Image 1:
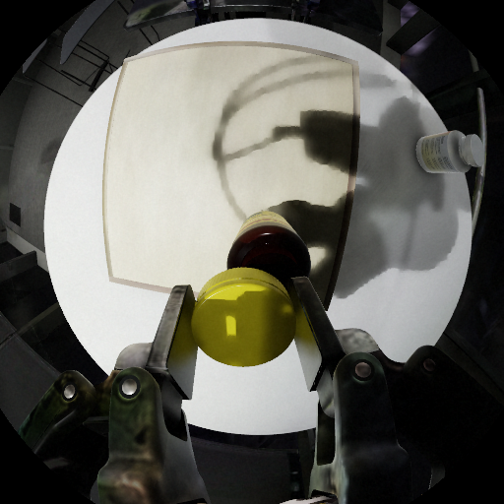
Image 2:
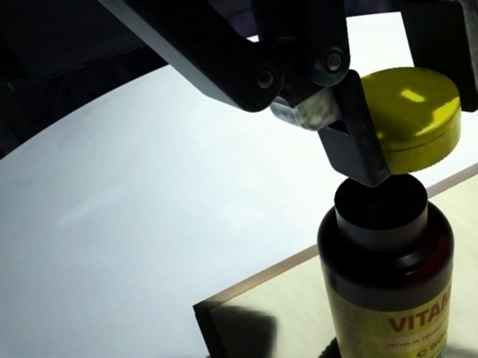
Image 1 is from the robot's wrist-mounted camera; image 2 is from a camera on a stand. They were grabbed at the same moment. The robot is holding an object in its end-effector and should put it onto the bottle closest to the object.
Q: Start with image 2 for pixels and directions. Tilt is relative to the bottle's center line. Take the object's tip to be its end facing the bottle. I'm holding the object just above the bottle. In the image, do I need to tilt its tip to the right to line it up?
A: No
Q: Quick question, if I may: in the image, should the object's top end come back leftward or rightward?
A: It should come back 3° rightward.
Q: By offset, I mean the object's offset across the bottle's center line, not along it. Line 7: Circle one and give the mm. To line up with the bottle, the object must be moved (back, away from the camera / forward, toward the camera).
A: Forward, toward the camera, 11 mm
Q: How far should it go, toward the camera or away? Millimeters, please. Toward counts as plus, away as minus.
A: +11 mm
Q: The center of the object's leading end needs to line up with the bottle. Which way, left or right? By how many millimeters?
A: 7 mm left
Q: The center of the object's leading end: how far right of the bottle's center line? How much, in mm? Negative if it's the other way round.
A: 7
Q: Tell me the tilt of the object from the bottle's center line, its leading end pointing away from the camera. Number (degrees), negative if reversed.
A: 4
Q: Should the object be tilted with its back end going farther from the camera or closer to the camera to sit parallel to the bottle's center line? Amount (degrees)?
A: 4° farther
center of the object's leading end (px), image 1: (243, 311)
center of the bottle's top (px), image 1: (270, 283)
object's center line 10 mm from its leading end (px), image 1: (244, 325)
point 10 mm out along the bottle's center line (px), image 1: (272, 293)
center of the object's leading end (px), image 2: (396, 133)
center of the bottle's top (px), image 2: (379, 196)
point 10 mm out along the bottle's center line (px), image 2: (377, 176)
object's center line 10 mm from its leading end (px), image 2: (393, 110)
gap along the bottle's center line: 20 mm
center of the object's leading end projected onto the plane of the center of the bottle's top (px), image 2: (397, 175)
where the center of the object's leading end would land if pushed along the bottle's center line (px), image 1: (246, 290)
